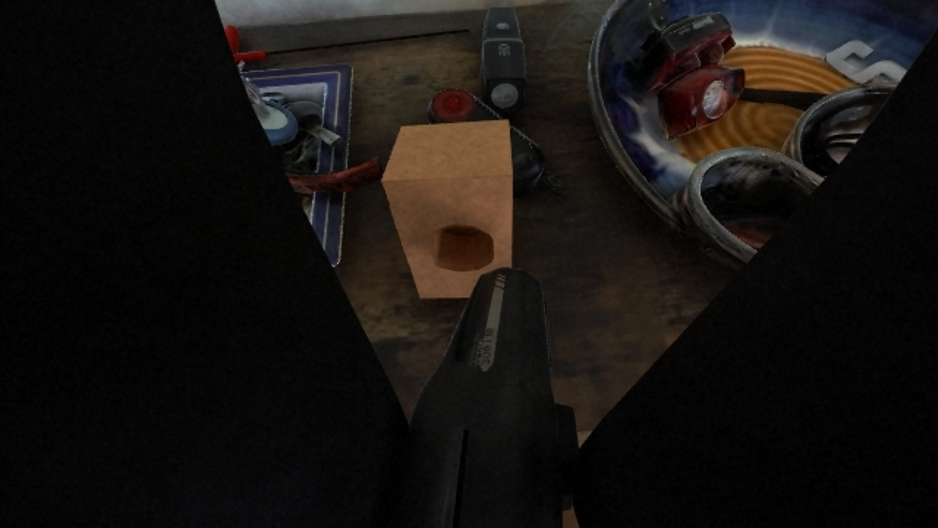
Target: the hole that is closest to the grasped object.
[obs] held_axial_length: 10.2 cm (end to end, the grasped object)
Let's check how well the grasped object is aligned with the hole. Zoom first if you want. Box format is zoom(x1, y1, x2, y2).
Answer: zoom(260, 18, 770, 528)
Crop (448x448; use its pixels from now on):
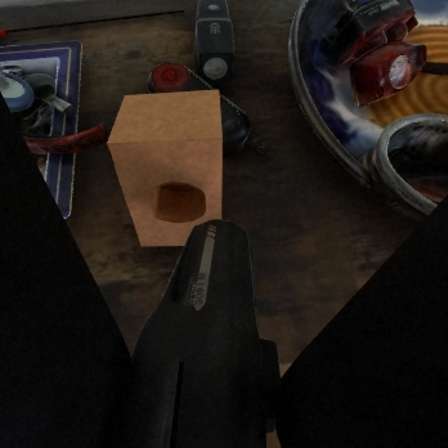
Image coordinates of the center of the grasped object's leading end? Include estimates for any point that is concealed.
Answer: (218, 243)
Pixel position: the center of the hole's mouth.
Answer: (176, 203)
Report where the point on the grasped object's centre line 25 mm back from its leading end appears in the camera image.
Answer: (214, 277)
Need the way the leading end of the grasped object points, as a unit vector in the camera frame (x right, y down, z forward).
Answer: [0.16, -0.46, 0.87]
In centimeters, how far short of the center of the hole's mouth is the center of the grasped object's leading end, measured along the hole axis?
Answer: 2.46 cm
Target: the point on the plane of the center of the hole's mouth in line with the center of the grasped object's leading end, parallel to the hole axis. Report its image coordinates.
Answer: (217, 205)
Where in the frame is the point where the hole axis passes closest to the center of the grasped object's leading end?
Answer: (172, 241)
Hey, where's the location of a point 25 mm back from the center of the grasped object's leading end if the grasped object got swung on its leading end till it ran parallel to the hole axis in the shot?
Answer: (220, 292)
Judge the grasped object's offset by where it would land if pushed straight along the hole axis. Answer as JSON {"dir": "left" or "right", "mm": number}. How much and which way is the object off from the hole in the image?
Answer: {"dir": "right", "mm": 21.4}
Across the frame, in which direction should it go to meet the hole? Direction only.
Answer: left
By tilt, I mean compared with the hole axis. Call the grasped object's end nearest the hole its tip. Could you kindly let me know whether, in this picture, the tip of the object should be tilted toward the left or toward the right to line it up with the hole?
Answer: The tip should be tilted toward the left.
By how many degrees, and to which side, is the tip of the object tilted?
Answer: 7° to the right
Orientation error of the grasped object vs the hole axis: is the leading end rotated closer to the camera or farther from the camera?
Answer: farther
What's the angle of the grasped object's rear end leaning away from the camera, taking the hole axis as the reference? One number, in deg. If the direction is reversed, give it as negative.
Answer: -21
